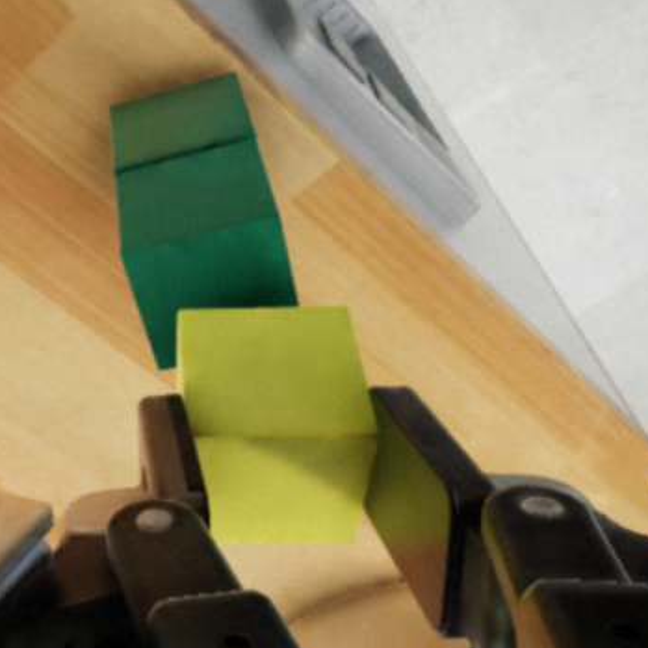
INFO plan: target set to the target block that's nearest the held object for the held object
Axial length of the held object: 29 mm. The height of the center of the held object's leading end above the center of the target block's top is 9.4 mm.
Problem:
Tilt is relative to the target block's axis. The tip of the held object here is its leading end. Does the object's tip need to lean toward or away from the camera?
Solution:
It needs to lean away from the camera.
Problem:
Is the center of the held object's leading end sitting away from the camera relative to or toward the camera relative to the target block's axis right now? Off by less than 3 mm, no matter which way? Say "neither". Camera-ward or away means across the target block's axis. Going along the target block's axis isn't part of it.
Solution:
away
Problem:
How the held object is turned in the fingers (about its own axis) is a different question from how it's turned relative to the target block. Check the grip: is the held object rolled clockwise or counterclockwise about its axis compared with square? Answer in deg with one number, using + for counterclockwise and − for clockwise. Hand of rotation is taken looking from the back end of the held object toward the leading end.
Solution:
+1
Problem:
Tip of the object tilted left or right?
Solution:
Right
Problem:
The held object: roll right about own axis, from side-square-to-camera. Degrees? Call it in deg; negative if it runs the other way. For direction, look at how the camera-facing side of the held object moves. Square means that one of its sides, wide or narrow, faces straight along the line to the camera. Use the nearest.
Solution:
+10
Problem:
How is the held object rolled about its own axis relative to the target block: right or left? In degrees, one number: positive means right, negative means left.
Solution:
+14
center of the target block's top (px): (215, 299)
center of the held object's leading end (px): (256, 364)
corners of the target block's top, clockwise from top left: (118, 256), (280, 214), (307, 339), (158, 373)
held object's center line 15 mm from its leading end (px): (265, 426)
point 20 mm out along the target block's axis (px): (229, 369)
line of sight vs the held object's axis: 46 degrees
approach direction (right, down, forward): [0.01, -0.62, 0.79]
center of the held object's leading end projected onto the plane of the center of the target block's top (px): (249, 331)
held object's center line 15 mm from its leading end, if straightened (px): (269, 421)
